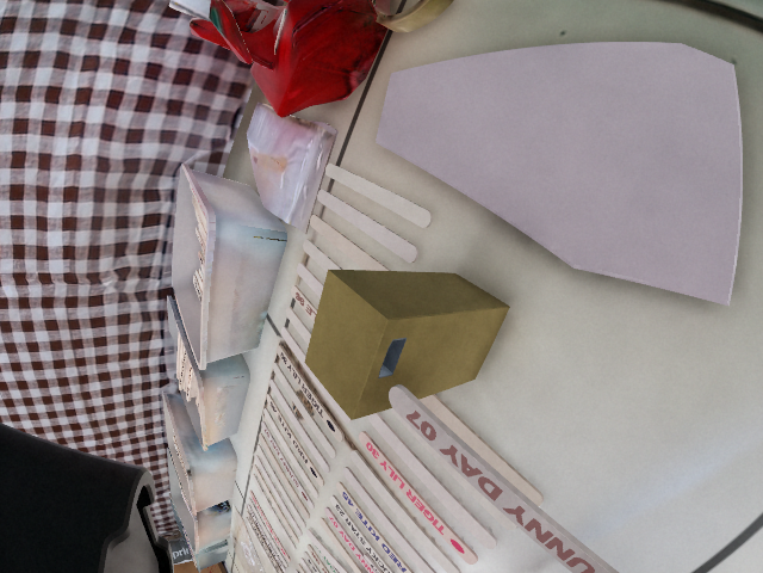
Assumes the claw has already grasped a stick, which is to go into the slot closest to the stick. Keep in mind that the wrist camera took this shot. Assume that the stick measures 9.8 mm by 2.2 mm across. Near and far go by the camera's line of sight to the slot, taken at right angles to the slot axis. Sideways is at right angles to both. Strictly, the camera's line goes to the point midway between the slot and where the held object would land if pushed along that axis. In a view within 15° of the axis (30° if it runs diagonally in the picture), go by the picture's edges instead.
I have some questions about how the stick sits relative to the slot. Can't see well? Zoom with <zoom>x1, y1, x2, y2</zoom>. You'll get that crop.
<zoom>290, 300, 480, 490</zoom>
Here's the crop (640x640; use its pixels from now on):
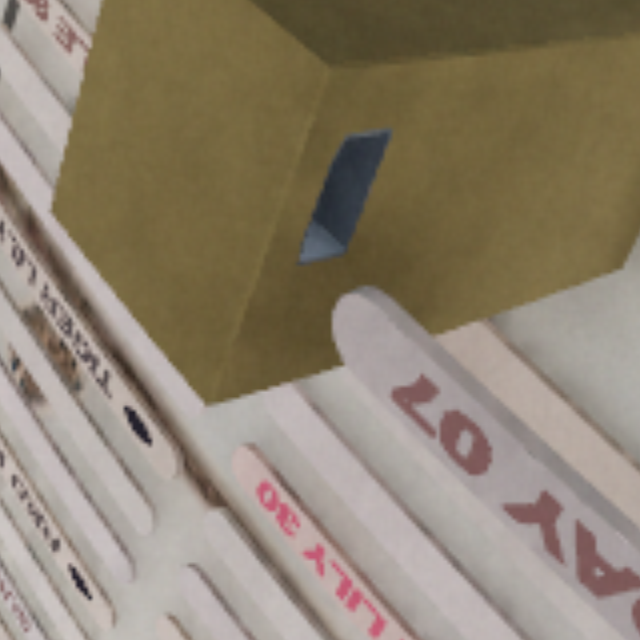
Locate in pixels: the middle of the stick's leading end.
x=340, y=306
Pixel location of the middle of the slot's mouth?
x=343, y=198
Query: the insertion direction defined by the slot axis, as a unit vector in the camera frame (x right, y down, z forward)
[-0.60, -0.45, 0.66]
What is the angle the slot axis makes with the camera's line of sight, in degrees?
57.1
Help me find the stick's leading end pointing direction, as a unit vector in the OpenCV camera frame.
[-0.62, -0.48, 0.62]
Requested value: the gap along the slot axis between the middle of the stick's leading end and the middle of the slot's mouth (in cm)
0.72
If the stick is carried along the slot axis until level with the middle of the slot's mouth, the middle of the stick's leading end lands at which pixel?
x=294, y=259
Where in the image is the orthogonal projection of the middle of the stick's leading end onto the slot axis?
x=391, y=243
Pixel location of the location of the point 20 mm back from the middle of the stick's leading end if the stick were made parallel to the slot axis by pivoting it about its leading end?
x=488, y=450
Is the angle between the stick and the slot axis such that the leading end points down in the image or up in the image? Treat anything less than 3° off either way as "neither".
neither
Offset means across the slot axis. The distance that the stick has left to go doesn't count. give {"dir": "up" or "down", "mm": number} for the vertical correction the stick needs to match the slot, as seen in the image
{"dir": "up", "mm": 7.4}
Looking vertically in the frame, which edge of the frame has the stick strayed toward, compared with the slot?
The bottom edge
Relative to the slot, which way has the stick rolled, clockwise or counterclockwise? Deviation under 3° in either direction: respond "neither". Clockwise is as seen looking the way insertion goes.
Counterclockwise
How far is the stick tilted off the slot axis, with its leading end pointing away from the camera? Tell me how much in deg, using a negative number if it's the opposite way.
-3.0
